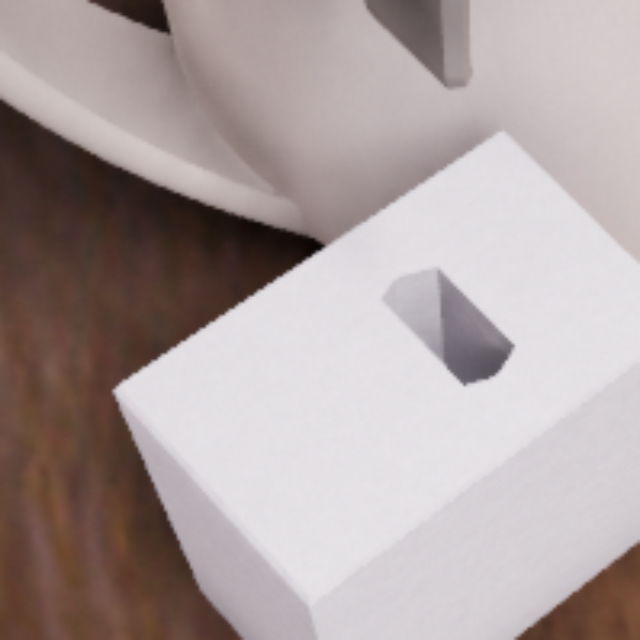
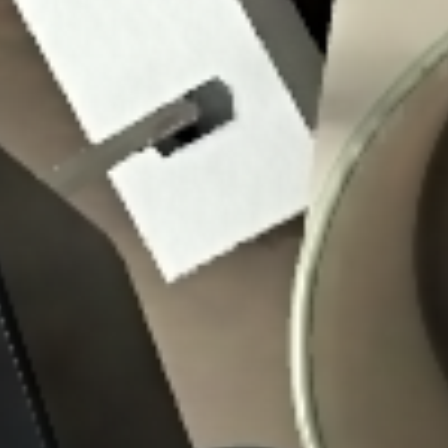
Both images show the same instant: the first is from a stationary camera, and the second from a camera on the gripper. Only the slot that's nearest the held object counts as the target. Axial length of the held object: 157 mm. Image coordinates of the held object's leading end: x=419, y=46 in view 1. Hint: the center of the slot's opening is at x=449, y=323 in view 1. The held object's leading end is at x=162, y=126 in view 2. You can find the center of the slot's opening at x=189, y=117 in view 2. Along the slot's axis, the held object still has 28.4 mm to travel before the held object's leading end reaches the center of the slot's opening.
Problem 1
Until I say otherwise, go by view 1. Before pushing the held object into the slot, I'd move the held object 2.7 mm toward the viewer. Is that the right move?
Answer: Not yet. Swing the held object's rear end 3° to the left and 3° toward the viewer, pivoting on its leading end. Then make that move, and guide it straight in.
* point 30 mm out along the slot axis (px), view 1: x=432, y=60
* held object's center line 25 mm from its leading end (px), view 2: x=121, y=152
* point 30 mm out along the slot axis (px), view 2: x=136, y=131
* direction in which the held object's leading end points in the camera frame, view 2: [0.20, -0.11, 0.97]
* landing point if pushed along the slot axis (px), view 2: x=210, y=113
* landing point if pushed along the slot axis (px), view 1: x=437, y=297
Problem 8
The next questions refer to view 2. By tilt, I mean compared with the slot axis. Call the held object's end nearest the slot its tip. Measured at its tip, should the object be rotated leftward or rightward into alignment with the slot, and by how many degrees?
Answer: Rightward, 2°
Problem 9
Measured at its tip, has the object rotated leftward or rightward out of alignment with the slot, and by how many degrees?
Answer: Leftward, 2°
